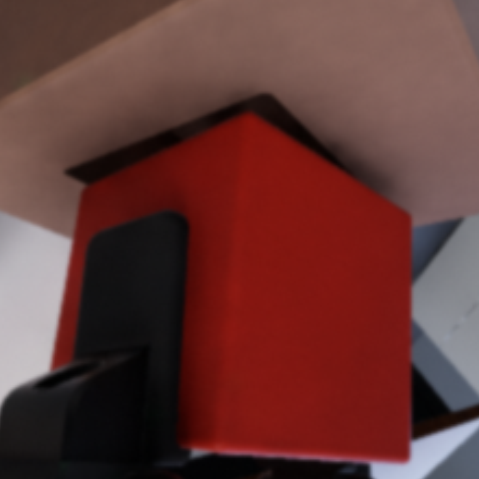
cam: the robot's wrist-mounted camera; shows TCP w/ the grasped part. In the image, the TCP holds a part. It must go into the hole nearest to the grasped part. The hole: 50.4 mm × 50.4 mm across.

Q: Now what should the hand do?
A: Tilt the part's back end 3 degrees right and 2 degrees closer to the camera, pivoting on its leading end. Turn it 10 degrees clockwise, as seen from its back end. Shift the part 0.34 cm left and 0.37 cm farther from the camera. Then slide it straight in.

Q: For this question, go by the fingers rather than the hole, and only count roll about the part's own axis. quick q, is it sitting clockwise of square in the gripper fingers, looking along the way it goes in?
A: no

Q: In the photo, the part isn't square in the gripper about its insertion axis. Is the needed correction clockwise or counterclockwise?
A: Clockwise
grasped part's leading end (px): [244, 199]
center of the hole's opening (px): [229, 189]
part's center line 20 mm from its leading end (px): [236, 292]
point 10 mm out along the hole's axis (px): [227, 232]
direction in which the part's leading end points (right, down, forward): [0.10, -0.96, 0.27]
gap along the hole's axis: 0.39 cm
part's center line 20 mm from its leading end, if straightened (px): [242, 291]
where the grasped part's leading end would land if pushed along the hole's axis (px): [245, 182]
